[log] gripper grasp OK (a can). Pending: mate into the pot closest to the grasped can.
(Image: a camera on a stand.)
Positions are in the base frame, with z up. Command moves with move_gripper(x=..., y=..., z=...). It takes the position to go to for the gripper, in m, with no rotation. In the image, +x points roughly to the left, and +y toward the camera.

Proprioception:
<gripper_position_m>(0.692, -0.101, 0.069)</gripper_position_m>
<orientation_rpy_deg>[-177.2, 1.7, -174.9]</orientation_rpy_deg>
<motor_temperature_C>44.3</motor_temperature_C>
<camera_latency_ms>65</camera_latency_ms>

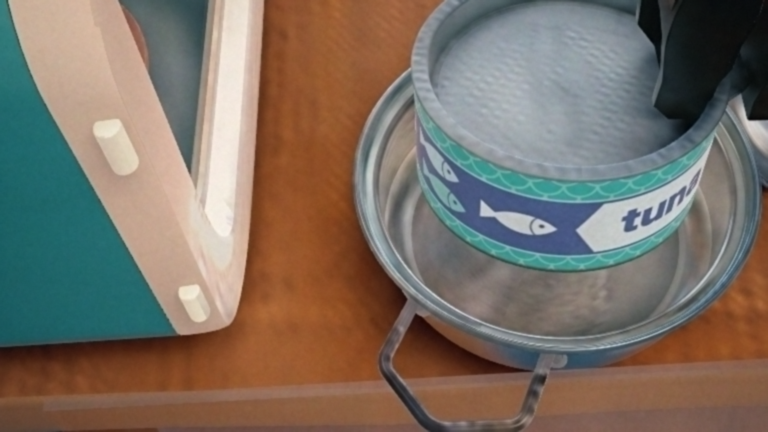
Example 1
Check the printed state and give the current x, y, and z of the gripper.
(0.692, -0.101, 0.069)
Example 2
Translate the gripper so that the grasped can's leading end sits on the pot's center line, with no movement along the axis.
move_gripper(x=0.691, y=-0.109, z=0.069)
